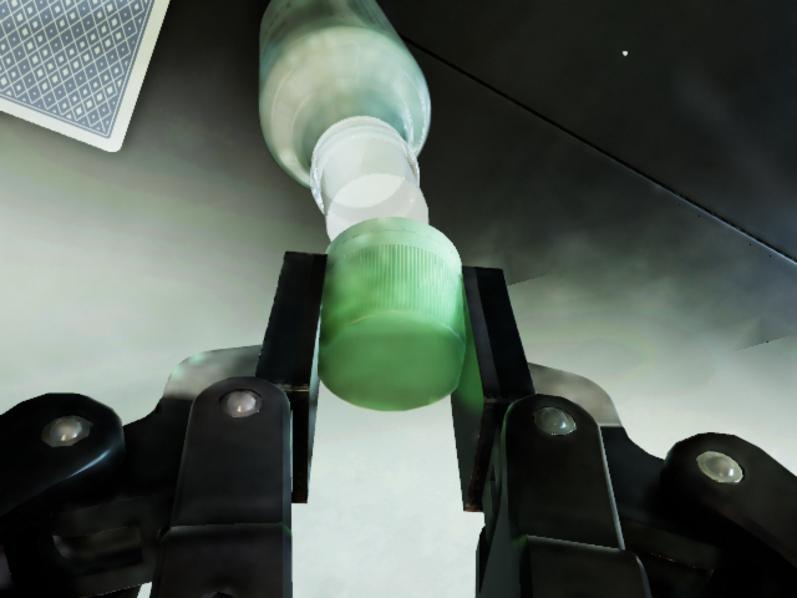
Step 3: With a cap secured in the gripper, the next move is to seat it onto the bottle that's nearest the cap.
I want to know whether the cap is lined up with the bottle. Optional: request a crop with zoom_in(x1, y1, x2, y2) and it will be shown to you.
zoom_in(260, 110, 550, 400)
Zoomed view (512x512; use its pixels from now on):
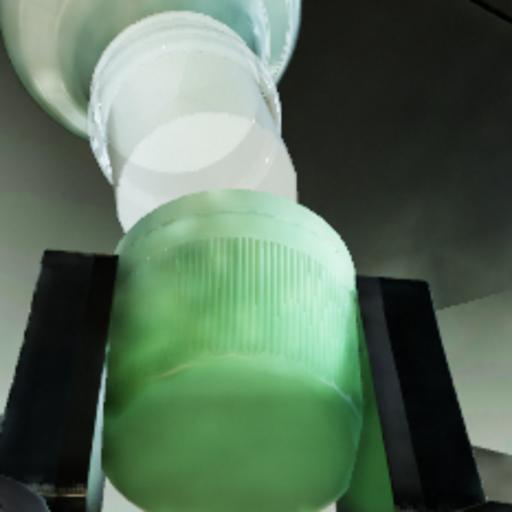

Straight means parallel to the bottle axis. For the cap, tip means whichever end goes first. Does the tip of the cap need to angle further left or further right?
Further left

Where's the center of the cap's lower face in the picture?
(232, 284)

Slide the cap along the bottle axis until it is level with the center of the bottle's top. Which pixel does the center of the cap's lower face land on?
(206, 196)

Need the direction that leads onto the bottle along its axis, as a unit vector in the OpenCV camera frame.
[-0.15, -0.52, 0.84]

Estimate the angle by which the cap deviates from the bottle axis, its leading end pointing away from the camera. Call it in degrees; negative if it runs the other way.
-10.3

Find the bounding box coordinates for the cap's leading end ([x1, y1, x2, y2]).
[109, 187, 355, 370]

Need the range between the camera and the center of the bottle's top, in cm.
15.4 cm

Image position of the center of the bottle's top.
(207, 197)

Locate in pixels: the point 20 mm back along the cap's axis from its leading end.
(230, 432)

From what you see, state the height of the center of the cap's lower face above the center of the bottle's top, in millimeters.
21 mm

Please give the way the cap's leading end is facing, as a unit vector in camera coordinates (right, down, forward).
[0.00, -0.70, 0.72]
